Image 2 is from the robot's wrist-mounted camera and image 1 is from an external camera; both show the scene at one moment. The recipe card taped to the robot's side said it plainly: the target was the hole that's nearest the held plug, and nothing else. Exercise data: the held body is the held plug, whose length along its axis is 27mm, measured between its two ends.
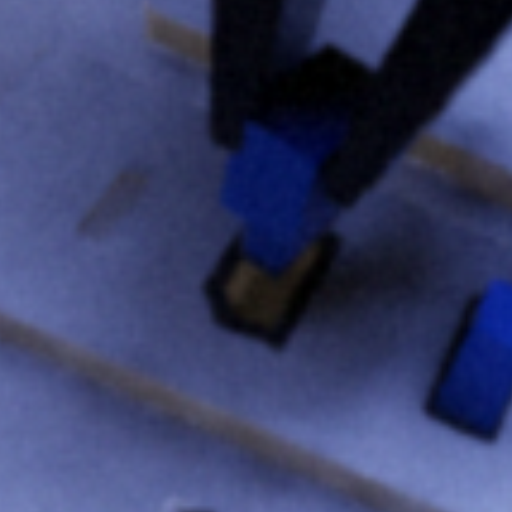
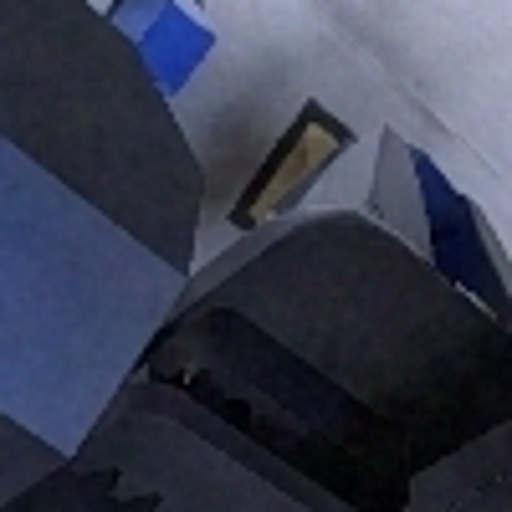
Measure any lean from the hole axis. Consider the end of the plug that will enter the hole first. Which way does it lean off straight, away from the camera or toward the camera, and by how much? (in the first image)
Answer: Toward the camera, 7°
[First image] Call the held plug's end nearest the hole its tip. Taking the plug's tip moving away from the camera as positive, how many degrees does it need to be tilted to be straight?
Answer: 7°
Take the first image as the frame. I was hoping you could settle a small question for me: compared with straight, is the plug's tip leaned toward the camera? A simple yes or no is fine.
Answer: Yes
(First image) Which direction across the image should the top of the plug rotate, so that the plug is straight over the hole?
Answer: Left
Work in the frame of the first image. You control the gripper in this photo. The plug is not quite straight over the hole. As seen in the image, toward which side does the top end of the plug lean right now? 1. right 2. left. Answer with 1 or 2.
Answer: 1
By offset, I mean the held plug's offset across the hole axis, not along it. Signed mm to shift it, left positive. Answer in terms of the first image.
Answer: 1.6 mm
